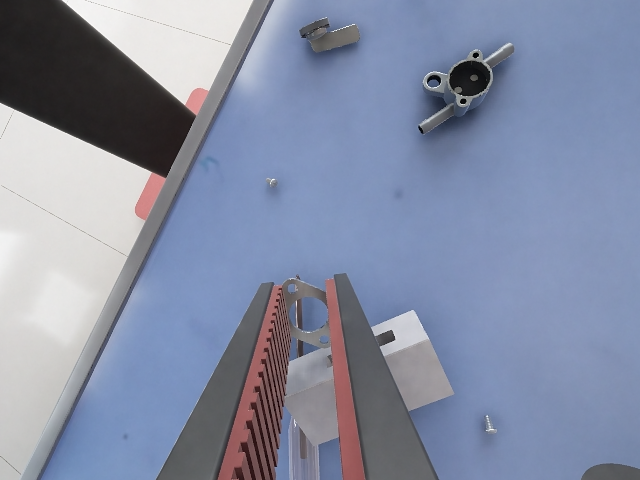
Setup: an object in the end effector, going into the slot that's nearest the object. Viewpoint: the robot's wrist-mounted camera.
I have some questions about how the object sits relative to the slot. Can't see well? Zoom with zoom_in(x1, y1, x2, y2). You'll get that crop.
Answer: zoom_in(200, 220, 420, 440)
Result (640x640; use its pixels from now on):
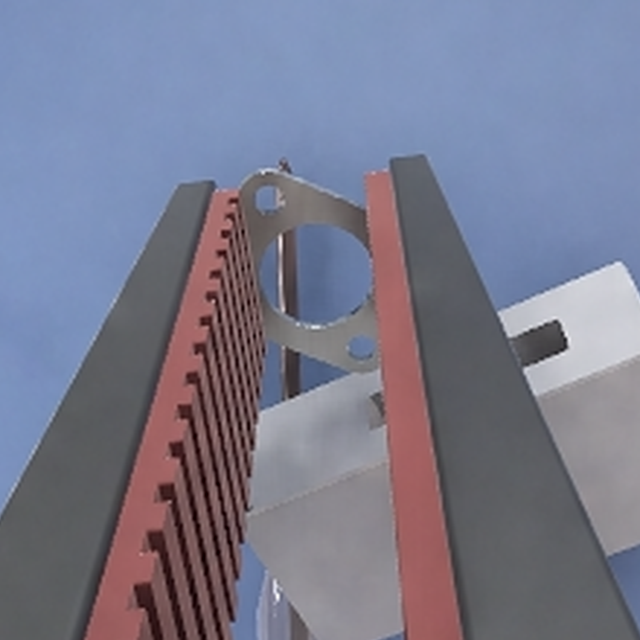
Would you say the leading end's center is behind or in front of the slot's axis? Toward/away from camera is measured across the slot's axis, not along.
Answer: Behind
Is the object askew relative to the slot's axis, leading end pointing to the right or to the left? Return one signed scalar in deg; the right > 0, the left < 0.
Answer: +1
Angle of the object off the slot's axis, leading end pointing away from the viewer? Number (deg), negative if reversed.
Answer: -3
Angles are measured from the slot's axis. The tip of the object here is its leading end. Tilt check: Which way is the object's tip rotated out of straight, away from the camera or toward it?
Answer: The tip is rotated 3° toward the camera.
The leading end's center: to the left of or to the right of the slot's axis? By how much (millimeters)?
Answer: Left, 9 mm
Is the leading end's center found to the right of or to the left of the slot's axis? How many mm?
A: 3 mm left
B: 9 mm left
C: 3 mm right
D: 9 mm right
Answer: B
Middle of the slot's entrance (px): (464, 374)
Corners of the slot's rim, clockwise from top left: (367, 396), (558, 317), (570, 349), (369, 431)
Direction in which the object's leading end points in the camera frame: [0.48, 0.84, 0.25]
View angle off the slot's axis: 52°
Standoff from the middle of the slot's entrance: 3 mm
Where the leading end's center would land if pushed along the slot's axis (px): (385, 385)
